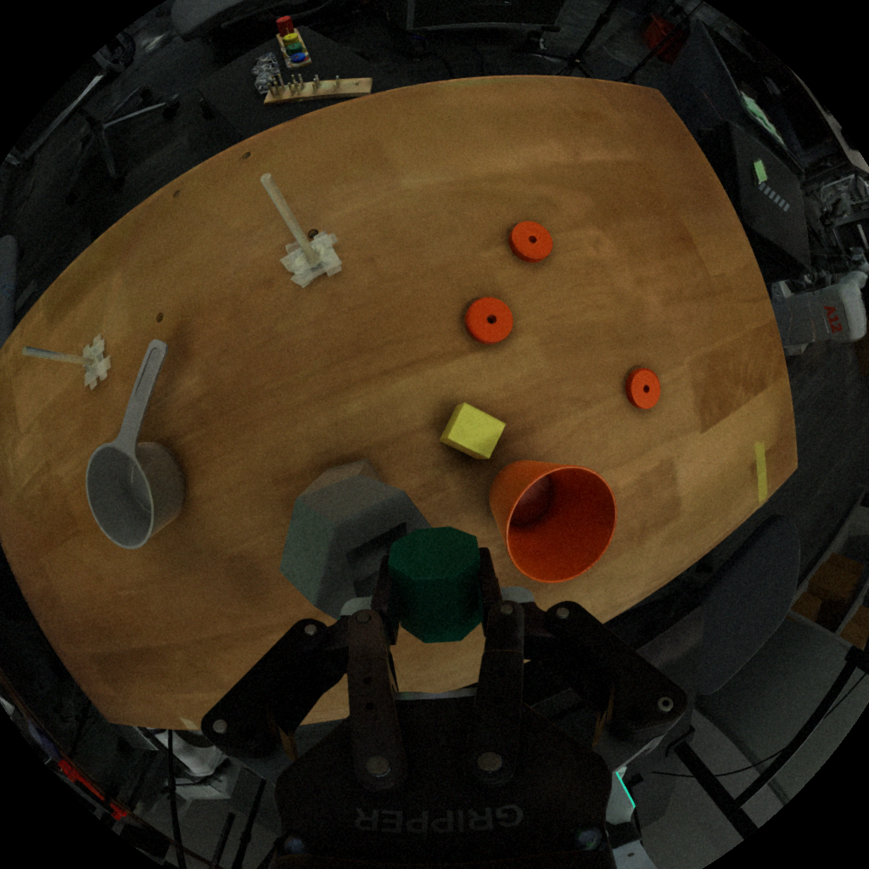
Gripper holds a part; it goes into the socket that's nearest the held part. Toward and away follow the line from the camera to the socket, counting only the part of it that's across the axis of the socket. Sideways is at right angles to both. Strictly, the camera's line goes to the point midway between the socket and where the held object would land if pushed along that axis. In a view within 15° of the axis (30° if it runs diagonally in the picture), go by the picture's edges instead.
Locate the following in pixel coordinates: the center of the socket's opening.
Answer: [382, 567]

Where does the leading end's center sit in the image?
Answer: [409, 568]

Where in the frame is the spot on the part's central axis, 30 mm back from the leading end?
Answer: [457, 594]

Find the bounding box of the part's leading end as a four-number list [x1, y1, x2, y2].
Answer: [388, 527, 427, 606]

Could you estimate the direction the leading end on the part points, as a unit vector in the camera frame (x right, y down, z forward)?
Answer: [-0.71, -0.12, 0.69]

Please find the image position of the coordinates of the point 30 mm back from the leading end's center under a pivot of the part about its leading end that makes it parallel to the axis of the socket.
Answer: [458, 594]

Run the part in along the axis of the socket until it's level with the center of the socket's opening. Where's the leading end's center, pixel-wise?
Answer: [380, 551]

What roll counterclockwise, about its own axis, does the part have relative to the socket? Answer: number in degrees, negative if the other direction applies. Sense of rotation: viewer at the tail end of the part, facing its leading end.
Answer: 1

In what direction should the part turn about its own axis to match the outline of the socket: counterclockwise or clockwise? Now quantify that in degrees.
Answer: Clockwise, 1 degree

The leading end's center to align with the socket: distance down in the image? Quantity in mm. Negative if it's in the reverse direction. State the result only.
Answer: 6.5

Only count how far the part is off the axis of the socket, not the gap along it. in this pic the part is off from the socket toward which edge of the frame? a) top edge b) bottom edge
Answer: a

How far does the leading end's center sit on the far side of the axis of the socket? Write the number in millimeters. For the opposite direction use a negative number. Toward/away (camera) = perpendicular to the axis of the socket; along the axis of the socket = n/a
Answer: -8.2
